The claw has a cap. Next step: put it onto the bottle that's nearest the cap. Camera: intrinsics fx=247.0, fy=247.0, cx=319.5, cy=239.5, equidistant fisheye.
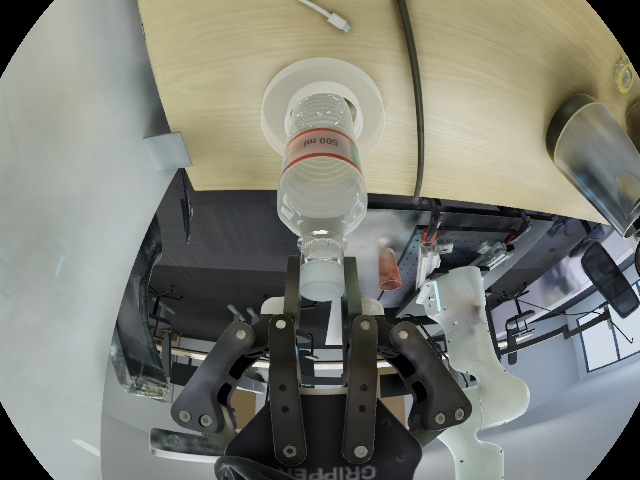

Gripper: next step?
Tilt the cap's tail end 6° away from the camera, pivoting on its leading end. Move the cap 3 mm toward the camera. Then push it straight on.

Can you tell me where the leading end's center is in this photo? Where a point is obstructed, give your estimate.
(322, 273)

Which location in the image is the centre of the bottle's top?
(322, 261)

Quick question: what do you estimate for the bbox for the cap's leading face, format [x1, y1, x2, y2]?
[297, 259, 346, 285]

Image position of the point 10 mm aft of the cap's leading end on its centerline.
(322, 288)

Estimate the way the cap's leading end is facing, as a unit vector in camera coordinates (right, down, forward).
[0.00, -0.76, 0.65]

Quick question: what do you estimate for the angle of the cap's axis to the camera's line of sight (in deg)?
57

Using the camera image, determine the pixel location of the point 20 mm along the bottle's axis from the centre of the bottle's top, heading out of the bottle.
(322, 293)

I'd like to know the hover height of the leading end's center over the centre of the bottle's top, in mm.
6

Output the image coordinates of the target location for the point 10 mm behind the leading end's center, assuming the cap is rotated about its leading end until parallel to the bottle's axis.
(322, 289)

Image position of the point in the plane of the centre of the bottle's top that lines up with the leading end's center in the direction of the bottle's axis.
(322, 264)
